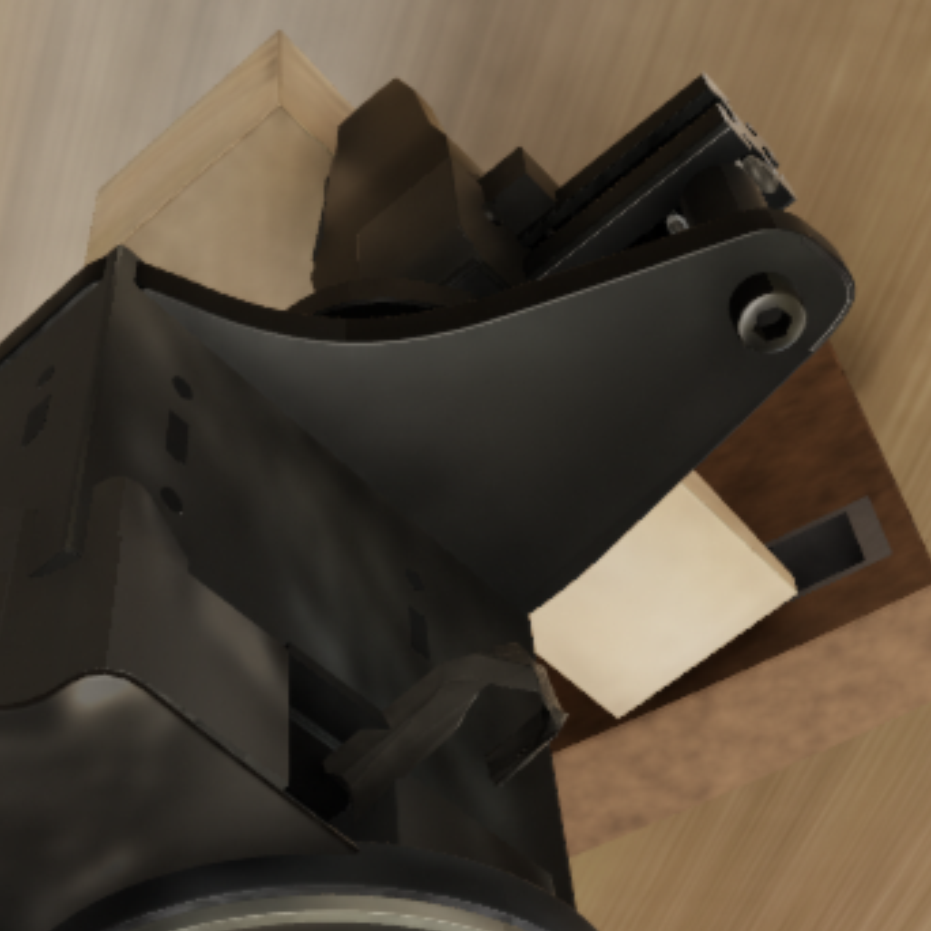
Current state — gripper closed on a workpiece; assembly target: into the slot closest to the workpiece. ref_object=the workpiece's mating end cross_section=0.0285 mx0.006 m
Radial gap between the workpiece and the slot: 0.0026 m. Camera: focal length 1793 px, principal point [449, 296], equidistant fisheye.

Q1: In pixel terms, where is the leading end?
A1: [707, 651]
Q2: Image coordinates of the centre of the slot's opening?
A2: [741, 588]
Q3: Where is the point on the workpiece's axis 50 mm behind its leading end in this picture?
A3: [441, 400]
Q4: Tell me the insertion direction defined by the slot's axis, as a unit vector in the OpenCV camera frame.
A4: [0.47, 0.77, 0.44]
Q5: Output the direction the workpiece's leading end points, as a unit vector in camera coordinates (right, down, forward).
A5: [0.66, 0.65, 0.37]
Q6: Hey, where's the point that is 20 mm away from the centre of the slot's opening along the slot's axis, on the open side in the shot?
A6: [683, 482]
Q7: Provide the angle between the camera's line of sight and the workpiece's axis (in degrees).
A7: 55°
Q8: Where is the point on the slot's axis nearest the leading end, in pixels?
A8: [721, 552]
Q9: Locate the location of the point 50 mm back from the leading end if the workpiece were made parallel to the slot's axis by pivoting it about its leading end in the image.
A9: [529, 350]
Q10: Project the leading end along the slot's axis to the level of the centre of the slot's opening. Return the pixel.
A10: [728, 687]
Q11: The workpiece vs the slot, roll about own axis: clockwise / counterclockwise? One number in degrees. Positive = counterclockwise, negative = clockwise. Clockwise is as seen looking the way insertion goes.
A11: -1
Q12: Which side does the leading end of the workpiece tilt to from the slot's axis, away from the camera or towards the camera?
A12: Towards
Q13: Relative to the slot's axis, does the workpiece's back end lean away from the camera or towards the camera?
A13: Away
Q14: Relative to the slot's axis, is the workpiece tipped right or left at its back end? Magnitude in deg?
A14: Left, 13°
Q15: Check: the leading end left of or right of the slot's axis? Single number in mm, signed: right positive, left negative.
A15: -7.9
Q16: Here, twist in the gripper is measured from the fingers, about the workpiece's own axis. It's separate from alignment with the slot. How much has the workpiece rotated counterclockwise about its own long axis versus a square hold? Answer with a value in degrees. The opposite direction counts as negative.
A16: 0
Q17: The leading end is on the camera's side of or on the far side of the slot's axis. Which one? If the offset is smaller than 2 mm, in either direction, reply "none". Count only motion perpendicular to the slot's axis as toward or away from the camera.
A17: Camera's side
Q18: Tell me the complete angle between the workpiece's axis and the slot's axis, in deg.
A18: 14°
